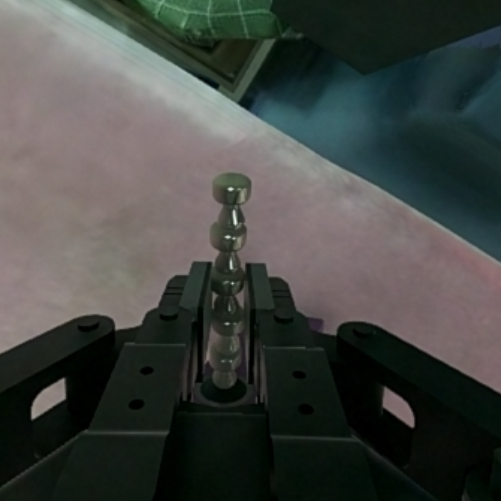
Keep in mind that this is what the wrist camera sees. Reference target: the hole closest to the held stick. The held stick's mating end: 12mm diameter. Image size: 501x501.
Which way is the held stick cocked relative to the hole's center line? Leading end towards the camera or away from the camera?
away
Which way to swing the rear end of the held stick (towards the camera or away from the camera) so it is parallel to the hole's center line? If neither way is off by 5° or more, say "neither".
away
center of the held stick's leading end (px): (224, 381)
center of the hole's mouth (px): (223, 388)
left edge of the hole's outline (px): (200, 388)
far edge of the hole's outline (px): (223, 375)
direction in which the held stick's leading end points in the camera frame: [-0.02, 0.92, 0.40]
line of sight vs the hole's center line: 58°
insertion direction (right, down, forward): [-0.02, 0.99, 0.12]
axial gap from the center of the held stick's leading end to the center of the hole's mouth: 3.2 mm
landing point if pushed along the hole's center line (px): (224, 389)
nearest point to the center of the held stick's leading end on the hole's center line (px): (223, 380)
